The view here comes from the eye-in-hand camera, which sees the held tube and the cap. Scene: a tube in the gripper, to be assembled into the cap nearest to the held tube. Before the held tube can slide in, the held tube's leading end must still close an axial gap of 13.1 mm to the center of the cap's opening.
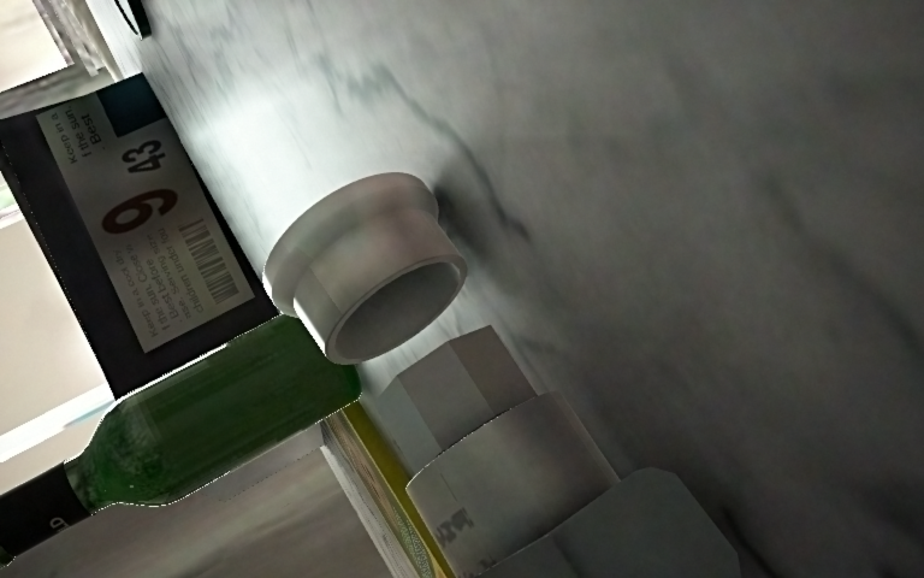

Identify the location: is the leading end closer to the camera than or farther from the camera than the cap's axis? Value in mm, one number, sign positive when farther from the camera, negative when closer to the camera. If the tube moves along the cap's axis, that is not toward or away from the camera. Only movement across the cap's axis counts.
-3
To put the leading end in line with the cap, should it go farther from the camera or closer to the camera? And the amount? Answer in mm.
Farther, 3 mm
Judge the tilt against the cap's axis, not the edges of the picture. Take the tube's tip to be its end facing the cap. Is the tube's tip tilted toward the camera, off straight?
Yes.
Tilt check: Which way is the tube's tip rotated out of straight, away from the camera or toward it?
The tip is rotated 3.5° toward the camera.
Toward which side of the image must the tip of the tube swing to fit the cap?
Left
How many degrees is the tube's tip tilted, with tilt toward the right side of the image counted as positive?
3.1°
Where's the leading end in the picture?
(438, 367)
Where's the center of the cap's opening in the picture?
(399, 312)
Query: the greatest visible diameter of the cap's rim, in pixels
147 px
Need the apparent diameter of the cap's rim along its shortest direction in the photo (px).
56 px
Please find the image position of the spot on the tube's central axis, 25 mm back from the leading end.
(522, 502)
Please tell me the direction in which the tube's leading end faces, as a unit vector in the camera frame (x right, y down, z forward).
[-0.53, -0.80, 0.30]
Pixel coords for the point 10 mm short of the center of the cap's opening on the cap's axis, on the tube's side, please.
(431, 357)
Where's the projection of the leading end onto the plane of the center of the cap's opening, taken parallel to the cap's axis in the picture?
(395, 306)
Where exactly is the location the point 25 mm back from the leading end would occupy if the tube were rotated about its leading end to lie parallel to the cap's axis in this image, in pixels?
(529, 496)
